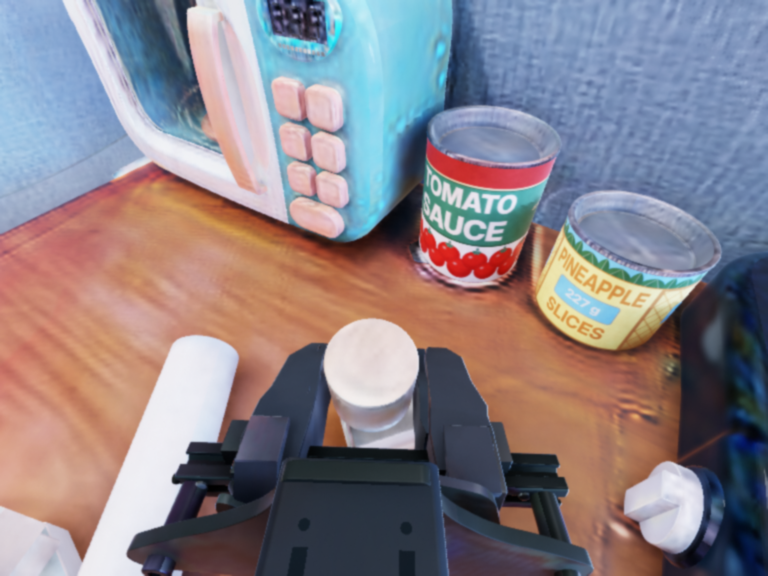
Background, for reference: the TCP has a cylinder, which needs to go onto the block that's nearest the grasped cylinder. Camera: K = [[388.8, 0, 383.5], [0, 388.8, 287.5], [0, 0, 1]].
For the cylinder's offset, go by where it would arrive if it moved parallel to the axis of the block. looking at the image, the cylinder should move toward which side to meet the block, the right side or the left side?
the right side
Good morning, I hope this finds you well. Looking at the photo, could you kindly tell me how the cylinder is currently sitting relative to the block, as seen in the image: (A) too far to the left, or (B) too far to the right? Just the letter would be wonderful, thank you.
A
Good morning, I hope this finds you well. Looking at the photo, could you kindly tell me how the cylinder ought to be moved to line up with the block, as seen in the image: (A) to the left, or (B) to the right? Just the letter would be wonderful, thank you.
B
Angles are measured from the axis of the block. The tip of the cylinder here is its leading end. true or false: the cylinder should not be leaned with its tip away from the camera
true
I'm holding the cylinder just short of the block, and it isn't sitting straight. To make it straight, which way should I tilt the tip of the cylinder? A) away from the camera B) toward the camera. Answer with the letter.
B
